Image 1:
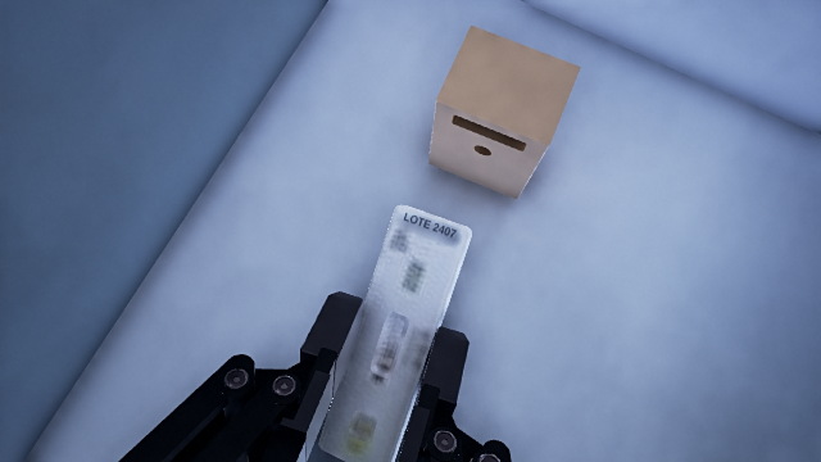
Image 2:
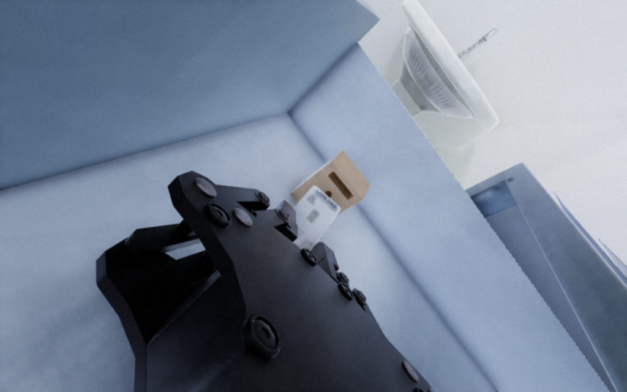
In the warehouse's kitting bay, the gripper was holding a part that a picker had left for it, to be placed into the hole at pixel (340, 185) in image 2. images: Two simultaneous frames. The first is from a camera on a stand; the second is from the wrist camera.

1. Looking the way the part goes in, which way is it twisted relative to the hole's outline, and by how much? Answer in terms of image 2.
Counterclockwise, 10°
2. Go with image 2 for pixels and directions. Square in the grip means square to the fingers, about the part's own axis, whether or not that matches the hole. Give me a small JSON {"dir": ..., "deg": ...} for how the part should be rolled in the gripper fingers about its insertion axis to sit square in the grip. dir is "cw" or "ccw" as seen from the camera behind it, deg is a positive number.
{"dir": "cw", "deg": 11}
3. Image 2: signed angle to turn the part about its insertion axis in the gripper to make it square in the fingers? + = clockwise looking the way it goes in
+11°
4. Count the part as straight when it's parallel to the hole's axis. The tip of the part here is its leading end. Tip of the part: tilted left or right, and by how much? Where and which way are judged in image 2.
Right by 13°
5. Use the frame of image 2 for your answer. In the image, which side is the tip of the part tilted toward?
Right
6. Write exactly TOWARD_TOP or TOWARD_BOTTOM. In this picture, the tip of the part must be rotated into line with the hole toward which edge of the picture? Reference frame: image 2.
TOWARD_BOTTOM
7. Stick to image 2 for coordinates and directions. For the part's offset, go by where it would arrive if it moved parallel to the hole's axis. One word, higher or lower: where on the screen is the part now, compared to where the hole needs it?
higher
